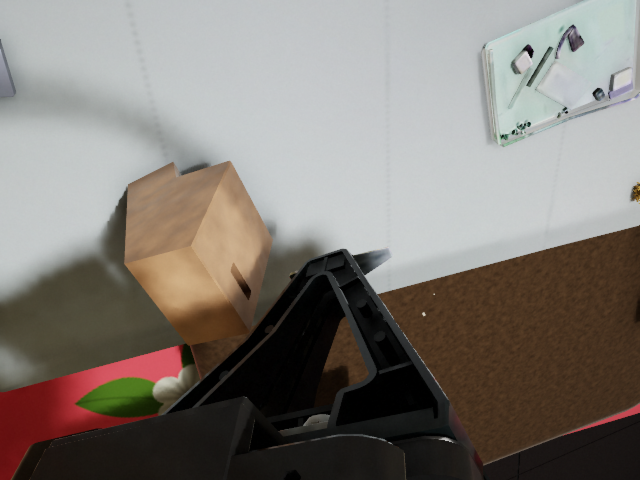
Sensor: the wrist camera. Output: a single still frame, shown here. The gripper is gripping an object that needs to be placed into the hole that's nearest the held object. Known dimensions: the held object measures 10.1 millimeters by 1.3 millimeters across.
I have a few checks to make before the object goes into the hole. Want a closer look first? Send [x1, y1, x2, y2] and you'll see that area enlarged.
[190, 170, 440, 420]
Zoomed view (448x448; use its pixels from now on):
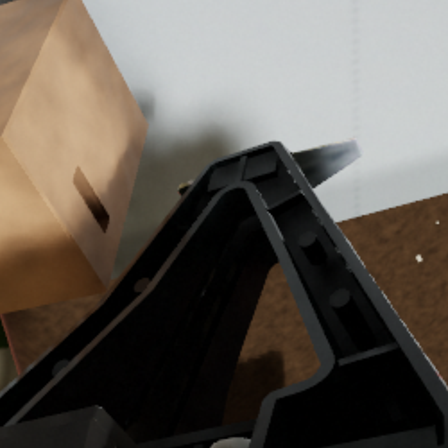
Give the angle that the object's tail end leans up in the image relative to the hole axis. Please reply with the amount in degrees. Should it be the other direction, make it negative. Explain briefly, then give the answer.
Leading end at [189, 206]
30 mm back along its center line: [351, 152]
If it were straight, that would be at [355, 168]
The difference has a component of 17.0 px up in the image
At about 6.05 px/mm, that's 17.0 / 6.05 = 2.8 mm
Its tail end leans asin(2.8 / 30) = 5° that way, so its leading end points down in the image
Answer: +5
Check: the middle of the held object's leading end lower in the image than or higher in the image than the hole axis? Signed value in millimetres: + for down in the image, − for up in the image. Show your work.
Leading end at [189, 206], hole at [91, 199]
Gap along the axis ≈ 18.1 mm
Pushed straight in, it lands at [96, 227]
Its miss has a component of 28.1 px down in the image
Scale that way ≈ 5.54 px/mm
Offset = 28.1 / 5.54 = 5.1 mm
Answer: +5.1
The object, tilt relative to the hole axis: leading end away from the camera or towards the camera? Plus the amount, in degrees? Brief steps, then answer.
Leading end at [189, 206]
30 mm back along its center line: [351, 152]
If it were straight, that would be at [355, 168]
The difference has a component of 0.2 px towards the camera
At about 0.95 px/mm, that's 0.2 / 0.95 = 0.2 mm
Its tail end leans asin(0.2 / 30) = 0° that way
Answer: 0 deg
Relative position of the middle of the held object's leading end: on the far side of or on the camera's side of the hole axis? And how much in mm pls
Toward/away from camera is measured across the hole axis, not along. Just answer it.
0.4 mm to the camera's side
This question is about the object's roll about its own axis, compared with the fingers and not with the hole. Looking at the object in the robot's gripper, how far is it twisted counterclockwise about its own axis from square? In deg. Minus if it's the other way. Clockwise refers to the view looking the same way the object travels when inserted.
+1
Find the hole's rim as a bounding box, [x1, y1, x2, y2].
[71, 164, 110, 234]
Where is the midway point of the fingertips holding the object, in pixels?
[263, 182]
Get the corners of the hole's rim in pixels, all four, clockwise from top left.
[77, 164], [110, 217], [105, 234], [71, 181]
